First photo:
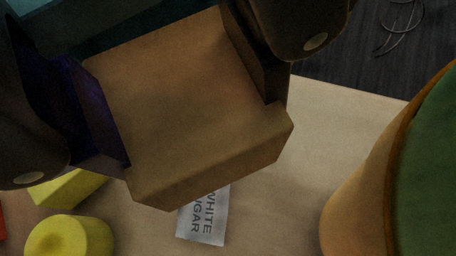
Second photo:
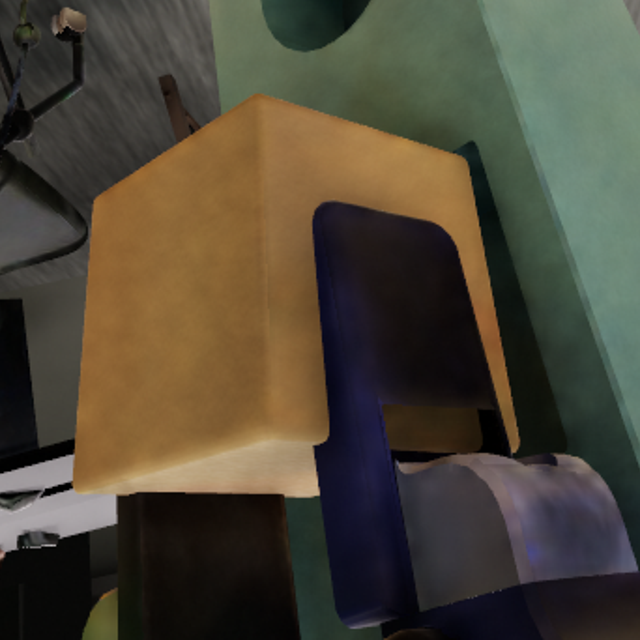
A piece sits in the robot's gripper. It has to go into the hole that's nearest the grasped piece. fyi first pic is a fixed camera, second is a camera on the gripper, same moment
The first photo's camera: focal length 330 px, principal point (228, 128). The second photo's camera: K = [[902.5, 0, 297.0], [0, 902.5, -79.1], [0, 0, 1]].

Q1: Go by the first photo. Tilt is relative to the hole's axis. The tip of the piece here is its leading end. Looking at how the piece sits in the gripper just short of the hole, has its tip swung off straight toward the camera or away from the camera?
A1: Its tip has swung 2° toward the camera.
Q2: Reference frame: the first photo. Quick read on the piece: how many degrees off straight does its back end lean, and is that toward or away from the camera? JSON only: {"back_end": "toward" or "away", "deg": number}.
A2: {"back_end": "away", "deg": 2}
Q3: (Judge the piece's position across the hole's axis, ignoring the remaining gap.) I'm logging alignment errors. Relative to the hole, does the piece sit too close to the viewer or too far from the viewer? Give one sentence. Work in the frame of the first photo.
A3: It sits too far from the viewer.
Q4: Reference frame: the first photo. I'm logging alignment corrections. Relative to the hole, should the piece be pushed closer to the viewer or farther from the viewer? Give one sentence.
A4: It should be pushed closer to the viewer.
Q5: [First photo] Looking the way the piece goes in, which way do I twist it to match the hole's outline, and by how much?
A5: Counterclockwise, 5°
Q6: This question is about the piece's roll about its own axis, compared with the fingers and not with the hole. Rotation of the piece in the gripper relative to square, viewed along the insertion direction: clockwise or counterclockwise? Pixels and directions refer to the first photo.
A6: Clockwise
